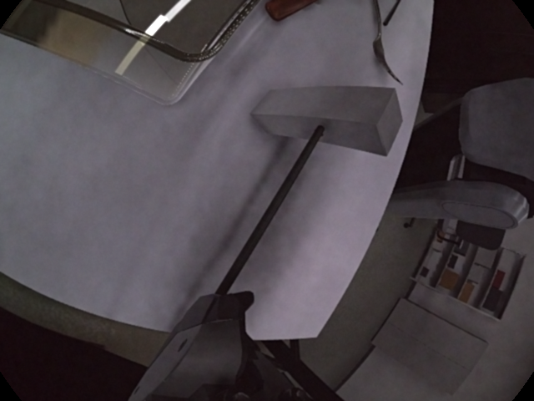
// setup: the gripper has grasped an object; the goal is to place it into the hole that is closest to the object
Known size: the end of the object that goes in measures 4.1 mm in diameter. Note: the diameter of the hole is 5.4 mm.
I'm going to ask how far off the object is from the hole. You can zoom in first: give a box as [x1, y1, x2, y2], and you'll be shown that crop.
[270, 90, 370, 190]
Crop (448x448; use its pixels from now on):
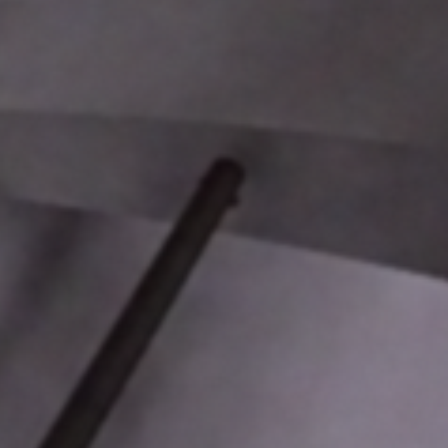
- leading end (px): (232, 163)
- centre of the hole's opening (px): (218, 191)
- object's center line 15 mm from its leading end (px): (168, 272)
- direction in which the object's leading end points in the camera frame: [0.52, -0.85, 0.11]
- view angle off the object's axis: 60°
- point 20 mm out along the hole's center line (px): (126, 326)
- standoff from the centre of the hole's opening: 0 mm
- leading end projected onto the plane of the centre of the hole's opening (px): (234, 161)
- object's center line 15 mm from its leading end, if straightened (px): (161, 268)
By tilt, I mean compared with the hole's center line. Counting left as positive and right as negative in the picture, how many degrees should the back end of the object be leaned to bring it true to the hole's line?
3°
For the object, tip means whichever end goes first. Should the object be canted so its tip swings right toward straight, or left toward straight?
Right
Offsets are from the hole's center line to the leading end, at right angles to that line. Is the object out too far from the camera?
No
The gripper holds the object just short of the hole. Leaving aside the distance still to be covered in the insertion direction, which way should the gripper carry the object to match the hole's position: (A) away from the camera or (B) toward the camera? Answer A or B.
A
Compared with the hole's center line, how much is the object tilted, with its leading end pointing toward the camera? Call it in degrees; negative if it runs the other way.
0
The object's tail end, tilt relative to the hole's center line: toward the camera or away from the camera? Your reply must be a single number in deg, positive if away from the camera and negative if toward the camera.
0
